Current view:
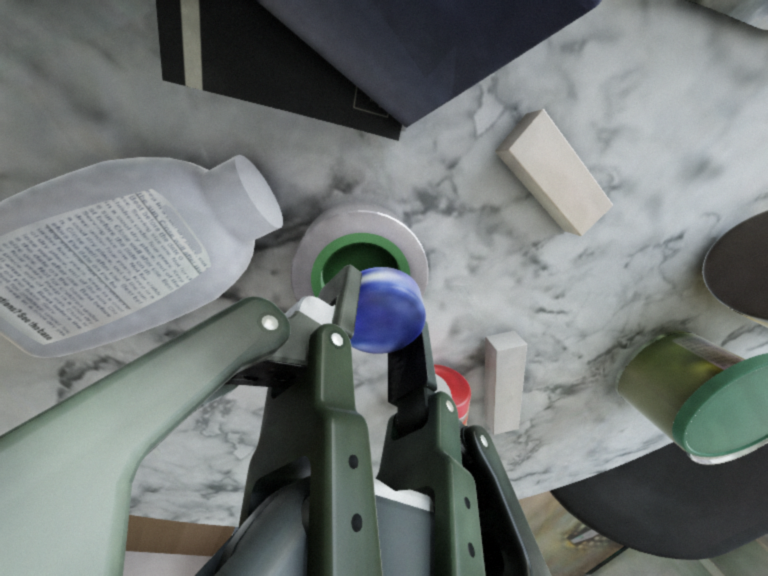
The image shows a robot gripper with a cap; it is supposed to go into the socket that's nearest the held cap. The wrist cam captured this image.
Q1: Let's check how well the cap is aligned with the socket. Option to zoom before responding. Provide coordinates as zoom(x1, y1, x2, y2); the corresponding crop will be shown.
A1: zoom(260, 170, 440, 350)
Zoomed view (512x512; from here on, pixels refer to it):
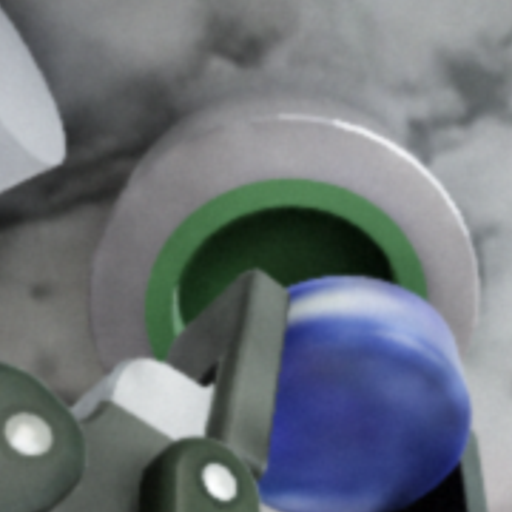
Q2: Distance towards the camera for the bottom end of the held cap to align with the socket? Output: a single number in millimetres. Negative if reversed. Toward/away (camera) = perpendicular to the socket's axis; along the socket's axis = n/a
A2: 4
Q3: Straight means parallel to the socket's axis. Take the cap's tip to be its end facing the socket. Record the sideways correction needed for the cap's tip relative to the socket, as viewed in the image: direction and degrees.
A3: Left, 5°
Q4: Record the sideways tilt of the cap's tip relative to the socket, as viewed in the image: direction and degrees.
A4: Right, 5°
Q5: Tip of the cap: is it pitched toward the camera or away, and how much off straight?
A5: Toward, 8°
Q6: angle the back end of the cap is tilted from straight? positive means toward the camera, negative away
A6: -8°
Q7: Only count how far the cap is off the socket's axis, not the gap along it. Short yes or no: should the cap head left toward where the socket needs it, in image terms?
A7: Yes
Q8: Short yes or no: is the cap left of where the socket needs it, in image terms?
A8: No
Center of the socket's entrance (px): (289, 315)
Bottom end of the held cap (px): (341, 375)
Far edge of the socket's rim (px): (309, 412)
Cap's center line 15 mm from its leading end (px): (346, 435)
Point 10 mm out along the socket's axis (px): (292, 338)
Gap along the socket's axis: 20 mm
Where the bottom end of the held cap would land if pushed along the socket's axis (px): (329, 326)
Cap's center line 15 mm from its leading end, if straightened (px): (352, 422)
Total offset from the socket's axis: 8 mm
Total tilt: 10°
